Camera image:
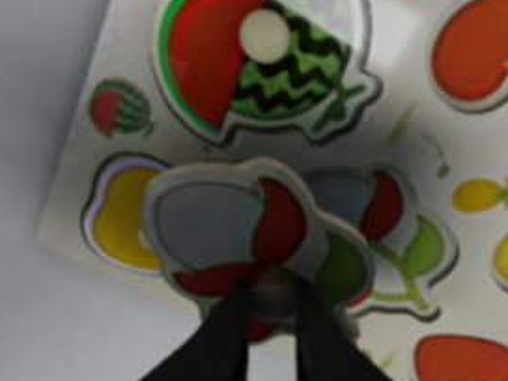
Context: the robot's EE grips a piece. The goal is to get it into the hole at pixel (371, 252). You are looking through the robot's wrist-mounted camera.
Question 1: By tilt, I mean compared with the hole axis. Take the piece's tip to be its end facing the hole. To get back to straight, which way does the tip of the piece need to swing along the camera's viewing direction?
Away from the camera
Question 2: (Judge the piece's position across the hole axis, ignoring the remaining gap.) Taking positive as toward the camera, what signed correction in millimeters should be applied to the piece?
-18.7 mm
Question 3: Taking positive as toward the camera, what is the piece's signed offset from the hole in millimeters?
+18.7 mm
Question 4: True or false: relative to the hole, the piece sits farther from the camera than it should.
False
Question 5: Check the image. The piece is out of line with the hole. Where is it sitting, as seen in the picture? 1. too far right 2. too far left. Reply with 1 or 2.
2
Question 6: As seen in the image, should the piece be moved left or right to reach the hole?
Right
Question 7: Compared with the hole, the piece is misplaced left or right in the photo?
Left
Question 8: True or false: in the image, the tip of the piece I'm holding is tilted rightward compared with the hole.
False
